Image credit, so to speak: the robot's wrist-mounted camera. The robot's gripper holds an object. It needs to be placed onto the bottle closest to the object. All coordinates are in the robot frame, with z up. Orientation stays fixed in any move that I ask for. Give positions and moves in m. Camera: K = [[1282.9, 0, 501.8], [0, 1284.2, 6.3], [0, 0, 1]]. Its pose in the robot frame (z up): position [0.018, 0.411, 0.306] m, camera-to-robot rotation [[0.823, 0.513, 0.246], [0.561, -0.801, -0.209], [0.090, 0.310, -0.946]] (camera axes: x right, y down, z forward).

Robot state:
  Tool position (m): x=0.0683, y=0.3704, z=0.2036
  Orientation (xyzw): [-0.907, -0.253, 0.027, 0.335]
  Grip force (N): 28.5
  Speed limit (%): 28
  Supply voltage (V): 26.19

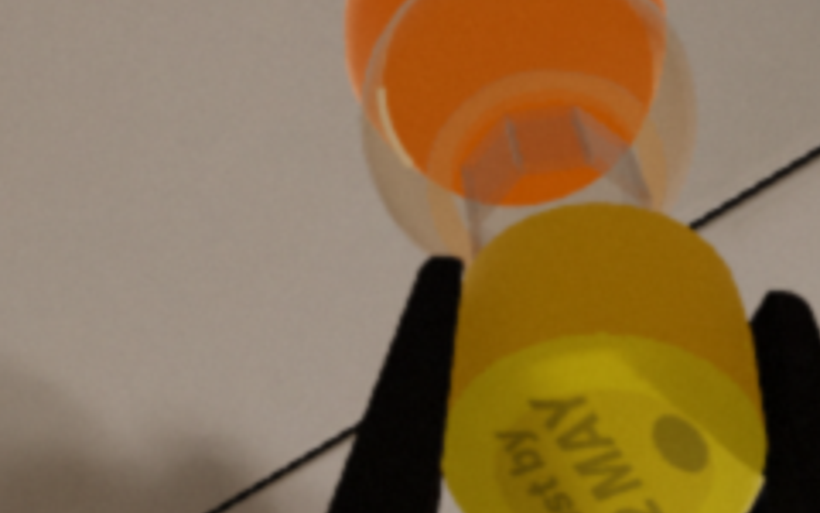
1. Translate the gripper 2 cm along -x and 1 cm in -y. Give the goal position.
x=0.0483, y=0.3604, z=0.2036

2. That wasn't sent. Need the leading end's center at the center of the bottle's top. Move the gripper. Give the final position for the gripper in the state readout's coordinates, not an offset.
x=0.0716, y=0.3660, z=0.1783

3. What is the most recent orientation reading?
[-0.907, -0.253, 0.027, 0.335]
